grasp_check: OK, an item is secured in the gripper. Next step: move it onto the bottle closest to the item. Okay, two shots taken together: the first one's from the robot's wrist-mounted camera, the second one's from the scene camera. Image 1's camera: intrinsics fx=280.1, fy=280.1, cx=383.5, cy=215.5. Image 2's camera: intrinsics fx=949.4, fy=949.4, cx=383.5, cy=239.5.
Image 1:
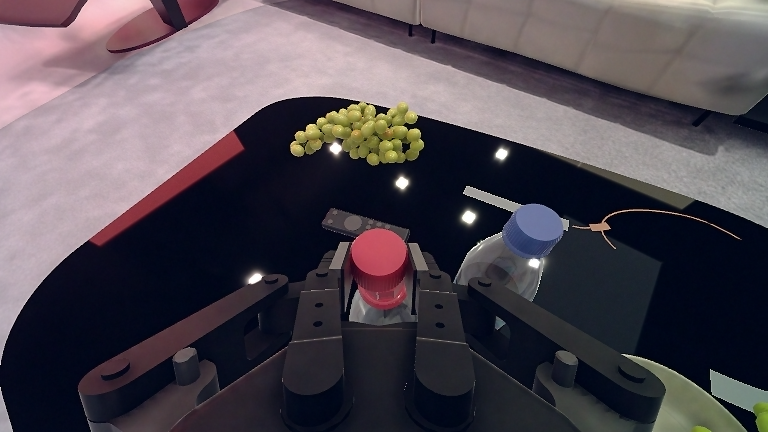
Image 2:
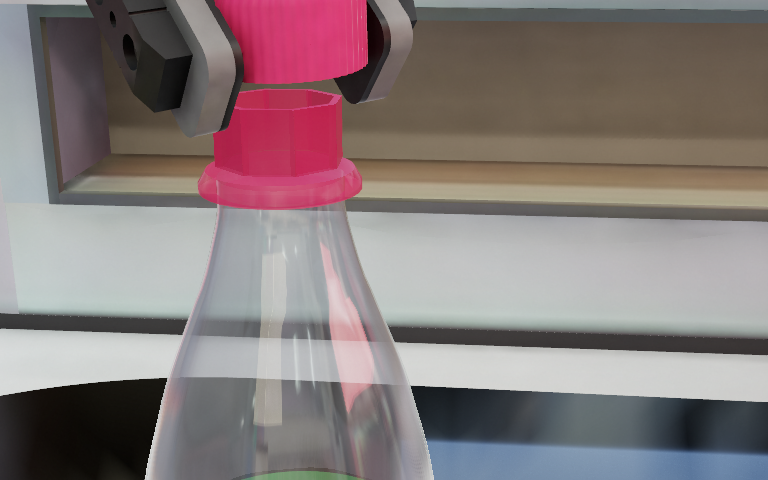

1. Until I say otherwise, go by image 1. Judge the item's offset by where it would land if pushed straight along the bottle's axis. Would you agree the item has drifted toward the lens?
No

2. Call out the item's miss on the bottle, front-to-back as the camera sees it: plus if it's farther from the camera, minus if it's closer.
+1.0 mm

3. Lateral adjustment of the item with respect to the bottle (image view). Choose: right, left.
Right

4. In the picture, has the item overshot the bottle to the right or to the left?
It has overshot to the left.

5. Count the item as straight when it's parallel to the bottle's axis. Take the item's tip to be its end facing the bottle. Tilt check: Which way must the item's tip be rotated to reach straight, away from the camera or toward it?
The tip must be rotated 3.0° away from the camera.

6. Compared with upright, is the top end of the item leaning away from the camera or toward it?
away

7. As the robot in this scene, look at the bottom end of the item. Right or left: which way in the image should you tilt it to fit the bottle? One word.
right

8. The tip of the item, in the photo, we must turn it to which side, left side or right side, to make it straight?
right

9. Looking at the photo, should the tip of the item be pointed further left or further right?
It should be pointed further right.
